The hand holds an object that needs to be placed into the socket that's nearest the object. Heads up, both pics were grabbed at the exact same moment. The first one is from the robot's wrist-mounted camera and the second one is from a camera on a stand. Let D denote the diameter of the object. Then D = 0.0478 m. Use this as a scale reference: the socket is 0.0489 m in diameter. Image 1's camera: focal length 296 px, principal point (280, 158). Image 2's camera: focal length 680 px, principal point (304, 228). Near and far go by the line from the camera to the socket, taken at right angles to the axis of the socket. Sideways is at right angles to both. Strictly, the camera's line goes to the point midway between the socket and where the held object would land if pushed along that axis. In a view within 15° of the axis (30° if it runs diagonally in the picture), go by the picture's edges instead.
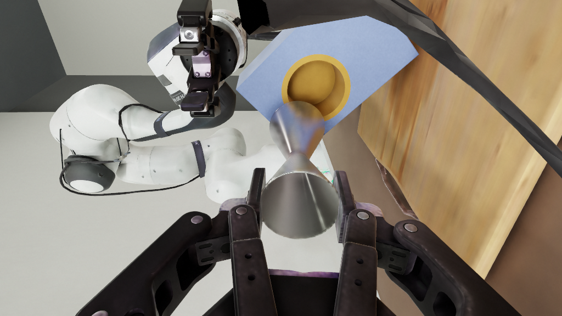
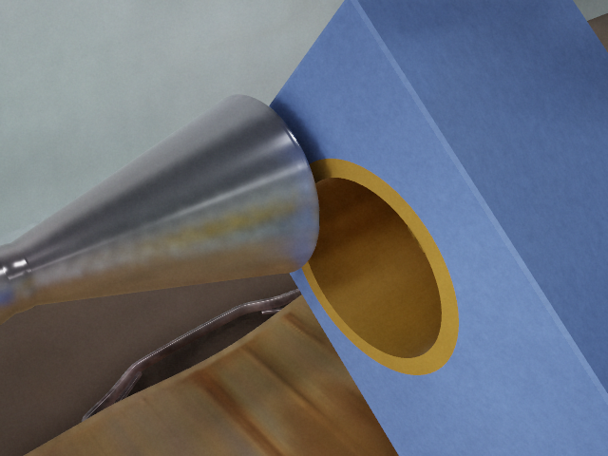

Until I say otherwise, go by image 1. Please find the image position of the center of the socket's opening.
(316, 90)
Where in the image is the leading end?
(297, 127)
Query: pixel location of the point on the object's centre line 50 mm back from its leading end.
(297, 152)
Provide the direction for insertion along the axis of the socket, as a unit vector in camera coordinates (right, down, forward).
[-0.07, -0.47, 0.88]
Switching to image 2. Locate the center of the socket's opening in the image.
(364, 270)
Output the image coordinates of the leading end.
(257, 186)
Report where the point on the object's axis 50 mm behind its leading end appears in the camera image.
(75, 254)
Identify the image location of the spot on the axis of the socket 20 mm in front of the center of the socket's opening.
(302, 308)
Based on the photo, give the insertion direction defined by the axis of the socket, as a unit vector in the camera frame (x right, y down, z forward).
[0.76, -0.41, 0.49]
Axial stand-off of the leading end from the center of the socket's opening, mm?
7.5 mm
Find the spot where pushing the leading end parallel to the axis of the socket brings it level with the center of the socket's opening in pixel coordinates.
(280, 175)
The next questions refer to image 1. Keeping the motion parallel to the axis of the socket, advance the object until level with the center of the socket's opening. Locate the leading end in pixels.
(296, 124)
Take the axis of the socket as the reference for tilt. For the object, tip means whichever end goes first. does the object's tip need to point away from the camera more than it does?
no
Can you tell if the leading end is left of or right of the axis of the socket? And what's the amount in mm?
Left, 27.5 mm
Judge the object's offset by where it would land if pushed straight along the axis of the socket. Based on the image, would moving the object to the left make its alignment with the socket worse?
Yes
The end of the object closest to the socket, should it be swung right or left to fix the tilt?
It should be swung left.
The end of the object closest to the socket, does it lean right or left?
It leans right.
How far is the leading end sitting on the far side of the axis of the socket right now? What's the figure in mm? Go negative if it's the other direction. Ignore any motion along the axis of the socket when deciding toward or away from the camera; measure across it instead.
20.5
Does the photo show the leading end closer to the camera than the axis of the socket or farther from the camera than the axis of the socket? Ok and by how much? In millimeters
Farther, 20.5 mm
